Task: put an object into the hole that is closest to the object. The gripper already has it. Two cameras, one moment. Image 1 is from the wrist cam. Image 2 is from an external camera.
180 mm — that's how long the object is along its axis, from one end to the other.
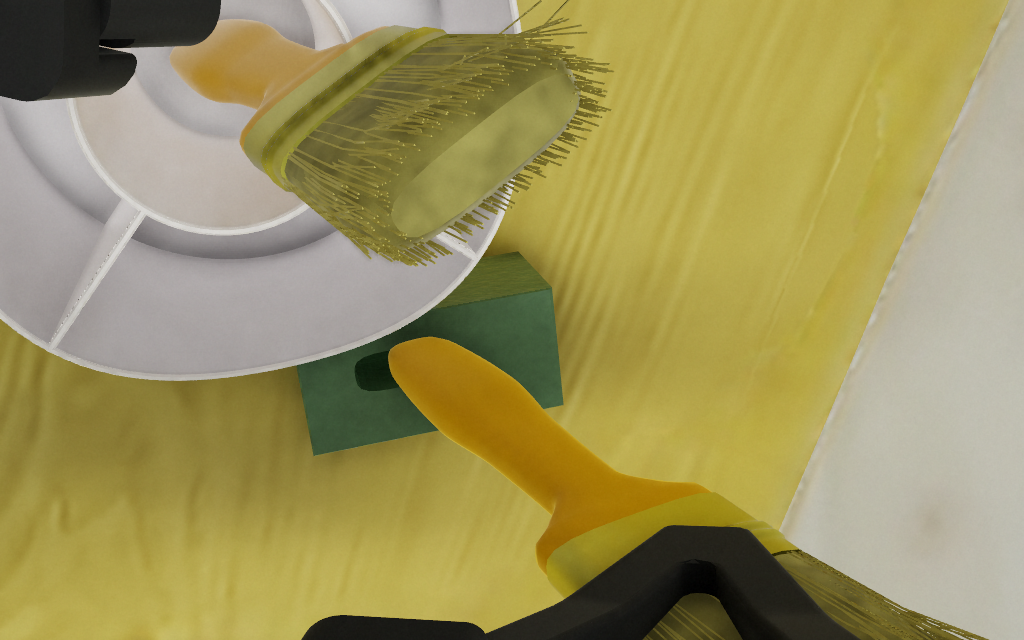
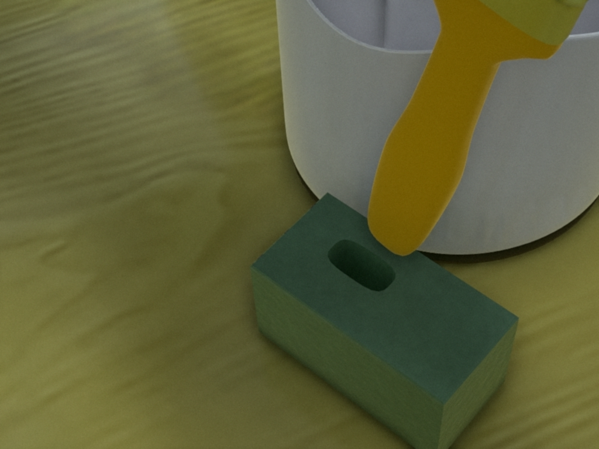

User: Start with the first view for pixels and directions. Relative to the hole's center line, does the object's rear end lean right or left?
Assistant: right
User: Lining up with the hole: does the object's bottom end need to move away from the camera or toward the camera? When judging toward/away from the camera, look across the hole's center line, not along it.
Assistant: away
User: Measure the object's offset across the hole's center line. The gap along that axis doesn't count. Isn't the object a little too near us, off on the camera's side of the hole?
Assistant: Yes
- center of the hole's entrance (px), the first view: (395, 368)
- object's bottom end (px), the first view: (409, 348)
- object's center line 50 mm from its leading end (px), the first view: (485, 411)
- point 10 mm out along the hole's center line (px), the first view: (400, 382)
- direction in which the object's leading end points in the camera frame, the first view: [-0.43, -0.27, 0.86]
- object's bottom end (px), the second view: (389, 242)
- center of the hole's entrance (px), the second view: (361, 265)
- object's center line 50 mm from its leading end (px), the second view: (425, 154)
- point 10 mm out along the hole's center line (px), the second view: (361, 246)
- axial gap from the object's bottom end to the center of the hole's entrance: 7.3 mm
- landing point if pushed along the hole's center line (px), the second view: (388, 255)
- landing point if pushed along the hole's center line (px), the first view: (406, 339)
